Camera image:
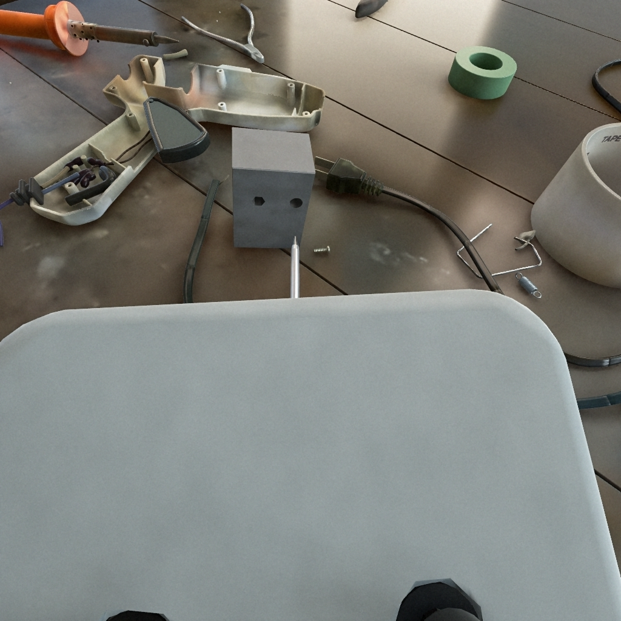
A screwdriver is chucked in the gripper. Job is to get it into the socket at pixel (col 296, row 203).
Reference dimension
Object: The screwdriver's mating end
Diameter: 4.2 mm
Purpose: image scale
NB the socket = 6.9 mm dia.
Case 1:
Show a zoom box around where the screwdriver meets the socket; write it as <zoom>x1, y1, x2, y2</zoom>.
<zoom>220, 180, 340, 300</zoom>
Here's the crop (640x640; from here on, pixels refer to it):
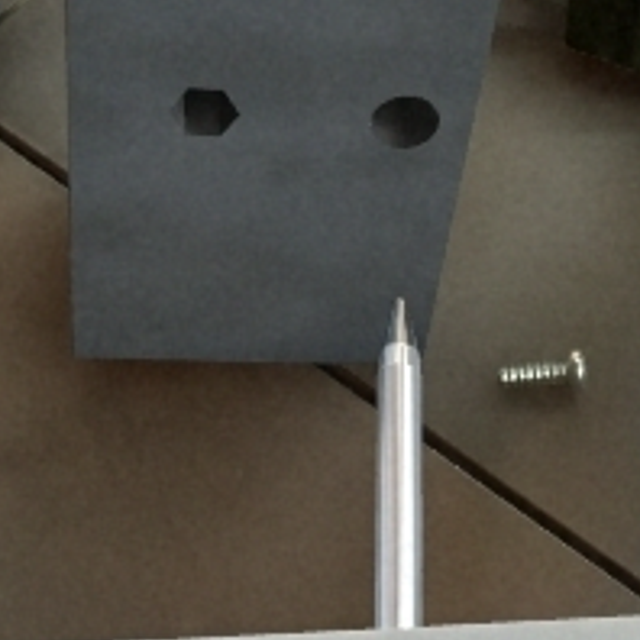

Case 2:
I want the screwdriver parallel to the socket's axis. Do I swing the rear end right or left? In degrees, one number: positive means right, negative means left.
5

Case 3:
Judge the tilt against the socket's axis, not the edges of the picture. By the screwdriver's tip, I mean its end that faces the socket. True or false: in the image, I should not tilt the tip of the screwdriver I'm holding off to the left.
False
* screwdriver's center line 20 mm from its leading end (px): [399, 464]
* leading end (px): [399, 301]

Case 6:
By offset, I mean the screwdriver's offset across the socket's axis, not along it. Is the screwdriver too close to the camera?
No.

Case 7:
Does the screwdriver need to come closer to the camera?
Yes.

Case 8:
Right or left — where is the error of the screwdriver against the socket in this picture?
Left

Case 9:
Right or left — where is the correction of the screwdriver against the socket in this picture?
Right
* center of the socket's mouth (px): [404, 122]
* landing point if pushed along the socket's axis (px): [387, 194]
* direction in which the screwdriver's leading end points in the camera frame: [-0.02, -0.87, 0.49]
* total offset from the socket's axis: 10 mm
